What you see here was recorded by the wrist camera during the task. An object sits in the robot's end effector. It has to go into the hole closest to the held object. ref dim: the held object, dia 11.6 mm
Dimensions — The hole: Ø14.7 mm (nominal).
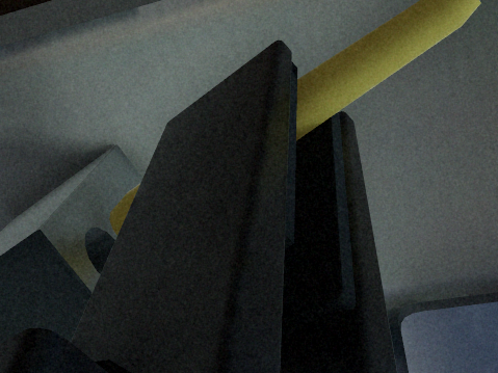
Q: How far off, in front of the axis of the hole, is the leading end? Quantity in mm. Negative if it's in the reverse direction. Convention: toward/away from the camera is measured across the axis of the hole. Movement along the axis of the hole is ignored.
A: -3.8
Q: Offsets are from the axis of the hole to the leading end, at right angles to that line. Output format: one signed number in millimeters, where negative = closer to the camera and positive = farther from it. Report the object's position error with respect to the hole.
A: 3.8
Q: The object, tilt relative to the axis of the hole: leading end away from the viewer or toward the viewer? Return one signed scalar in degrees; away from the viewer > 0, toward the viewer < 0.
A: +7
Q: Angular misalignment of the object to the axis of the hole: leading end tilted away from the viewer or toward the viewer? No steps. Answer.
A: Away
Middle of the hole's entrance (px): [106, 255]
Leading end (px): [118, 228]
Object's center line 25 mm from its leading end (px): [197, 175]
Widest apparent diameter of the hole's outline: 64 px
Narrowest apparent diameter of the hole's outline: 32 px
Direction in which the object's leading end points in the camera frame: [-0.67, 0.49, 0.55]
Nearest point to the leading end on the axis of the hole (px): [120, 246]
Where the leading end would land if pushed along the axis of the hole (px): [105, 237]
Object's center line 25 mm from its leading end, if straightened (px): [203, 174]
